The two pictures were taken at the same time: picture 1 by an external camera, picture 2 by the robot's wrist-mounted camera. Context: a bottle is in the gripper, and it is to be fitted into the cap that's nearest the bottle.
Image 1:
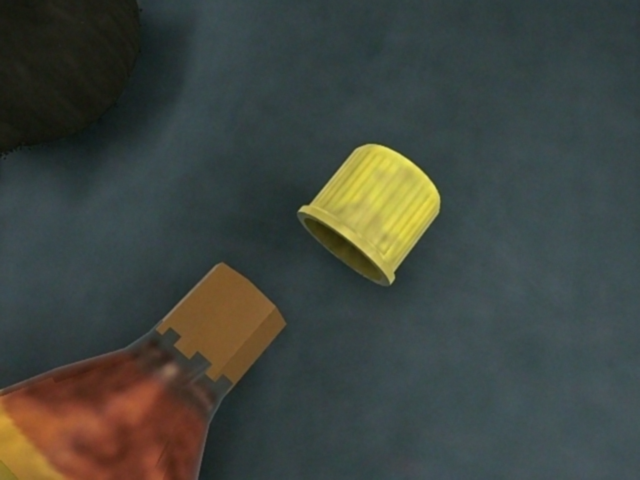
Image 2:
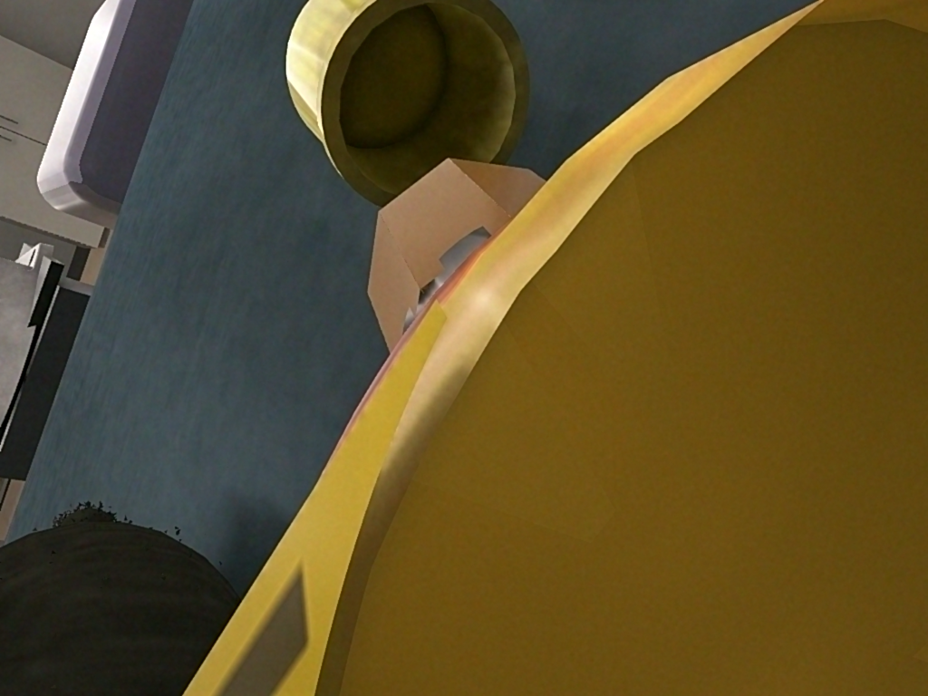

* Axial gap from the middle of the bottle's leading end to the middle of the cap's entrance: 25.7 mm
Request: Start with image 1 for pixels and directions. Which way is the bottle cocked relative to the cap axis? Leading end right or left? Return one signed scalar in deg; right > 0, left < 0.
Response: 3
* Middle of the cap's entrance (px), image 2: (431, 107)
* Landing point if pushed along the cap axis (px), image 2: (396, 189)
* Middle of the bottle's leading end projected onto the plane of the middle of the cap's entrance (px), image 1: (307, 224)
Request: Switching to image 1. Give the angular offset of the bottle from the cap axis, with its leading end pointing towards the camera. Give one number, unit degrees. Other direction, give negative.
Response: -12
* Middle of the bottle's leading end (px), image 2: (469, 261)
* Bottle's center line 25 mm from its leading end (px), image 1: (185, 364)
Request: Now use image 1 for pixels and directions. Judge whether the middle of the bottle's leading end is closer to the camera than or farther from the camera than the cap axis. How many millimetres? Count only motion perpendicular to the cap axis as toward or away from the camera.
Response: 4.0 mm farther
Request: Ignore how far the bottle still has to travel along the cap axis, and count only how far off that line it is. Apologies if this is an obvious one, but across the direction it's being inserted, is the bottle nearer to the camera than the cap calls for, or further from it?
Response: further
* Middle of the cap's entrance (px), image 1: (342, 249)
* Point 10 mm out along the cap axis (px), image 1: (320, 277)
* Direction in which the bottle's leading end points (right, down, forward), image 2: [-0.26, -0.46, 0.85]
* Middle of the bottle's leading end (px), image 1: (250, 293)
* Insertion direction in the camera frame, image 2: [-0.43, -0.52, 0.74]
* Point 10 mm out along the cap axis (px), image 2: (460, 127)
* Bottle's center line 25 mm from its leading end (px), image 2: (540, 354)
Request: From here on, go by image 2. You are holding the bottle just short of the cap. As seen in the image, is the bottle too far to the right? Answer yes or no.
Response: No
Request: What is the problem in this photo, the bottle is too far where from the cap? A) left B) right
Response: A
